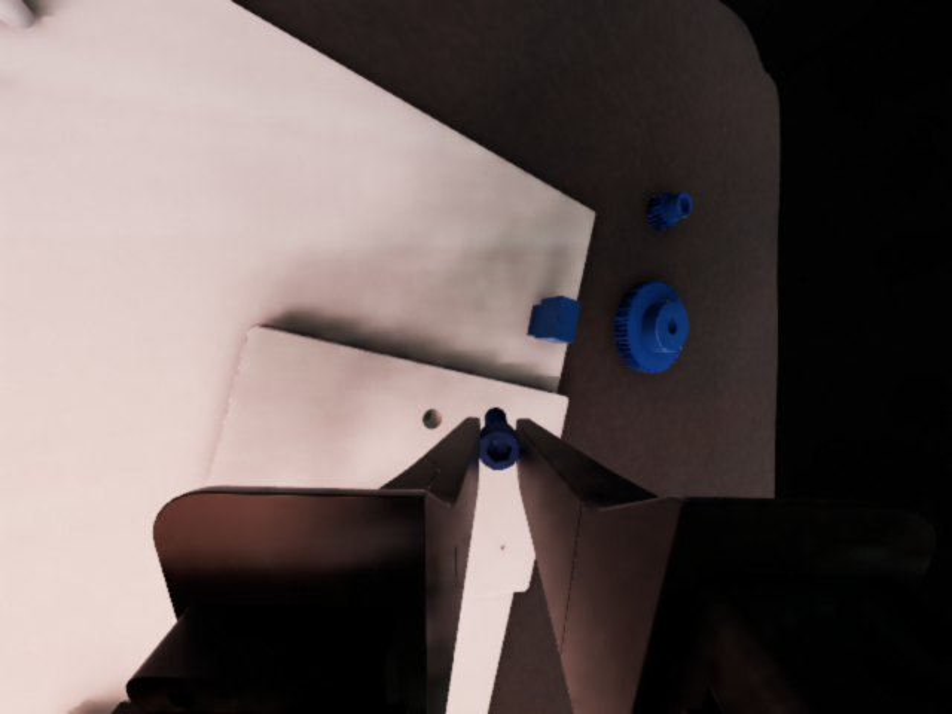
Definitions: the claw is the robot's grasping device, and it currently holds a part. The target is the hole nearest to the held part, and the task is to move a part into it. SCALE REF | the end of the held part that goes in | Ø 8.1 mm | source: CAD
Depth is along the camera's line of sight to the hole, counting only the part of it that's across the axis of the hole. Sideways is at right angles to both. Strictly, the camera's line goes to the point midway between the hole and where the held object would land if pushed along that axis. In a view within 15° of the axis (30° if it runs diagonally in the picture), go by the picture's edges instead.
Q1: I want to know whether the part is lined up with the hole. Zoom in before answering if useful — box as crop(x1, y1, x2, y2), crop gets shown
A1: crop(370, 310, 560, 500)
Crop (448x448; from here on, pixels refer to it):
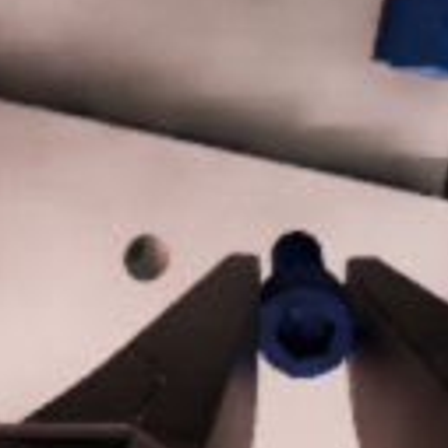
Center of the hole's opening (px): (147, 257)
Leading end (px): (296, 253)
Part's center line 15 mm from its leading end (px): (300, 290)
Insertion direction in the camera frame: [-0.44, -0.05, 0.89]
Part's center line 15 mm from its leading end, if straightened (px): (348, 276)
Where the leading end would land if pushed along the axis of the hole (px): (215, 219)
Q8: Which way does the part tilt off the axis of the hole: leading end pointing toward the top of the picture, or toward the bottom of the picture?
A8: Up
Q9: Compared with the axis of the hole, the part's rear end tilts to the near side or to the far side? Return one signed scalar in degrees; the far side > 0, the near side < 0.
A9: -21
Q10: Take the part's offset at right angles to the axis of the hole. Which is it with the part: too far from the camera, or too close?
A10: Too far from the camera, 8.7 mm.
